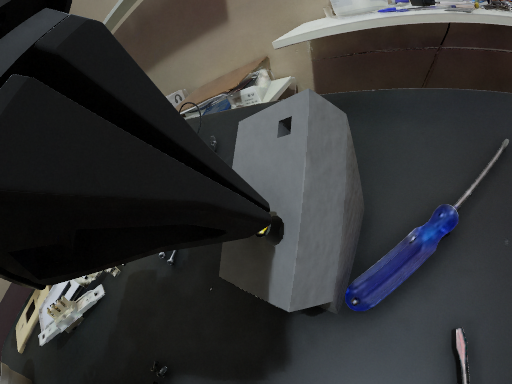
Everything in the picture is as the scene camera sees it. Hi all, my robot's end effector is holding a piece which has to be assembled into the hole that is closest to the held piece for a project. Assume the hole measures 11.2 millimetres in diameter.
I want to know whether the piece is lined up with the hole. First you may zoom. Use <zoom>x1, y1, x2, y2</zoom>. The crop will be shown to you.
<zoom>210, 190, 310, 290</zoom>
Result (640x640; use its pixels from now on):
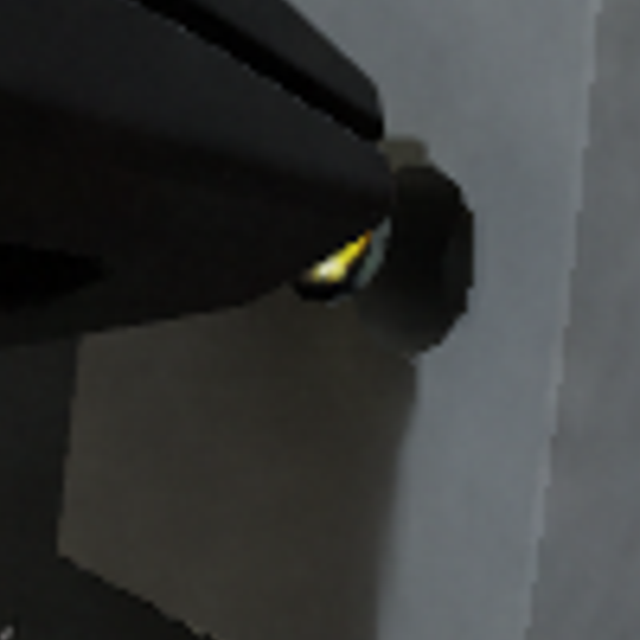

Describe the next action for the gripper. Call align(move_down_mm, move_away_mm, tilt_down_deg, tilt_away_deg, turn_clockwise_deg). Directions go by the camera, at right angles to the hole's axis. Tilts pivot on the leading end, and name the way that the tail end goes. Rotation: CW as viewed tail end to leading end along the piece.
align(2.0, -3.5, -1, -1, 0)

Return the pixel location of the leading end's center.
(349, 218)

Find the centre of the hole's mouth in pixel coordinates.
(409, 259)

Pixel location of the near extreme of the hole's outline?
(476, 267)

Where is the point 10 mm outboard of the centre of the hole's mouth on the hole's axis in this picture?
(266, 245)

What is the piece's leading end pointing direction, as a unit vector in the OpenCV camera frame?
[0.81, 0.16, 0.56]

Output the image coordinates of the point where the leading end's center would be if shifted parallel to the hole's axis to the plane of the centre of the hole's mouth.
(374, 221)

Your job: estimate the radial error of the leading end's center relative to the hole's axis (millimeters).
4.0
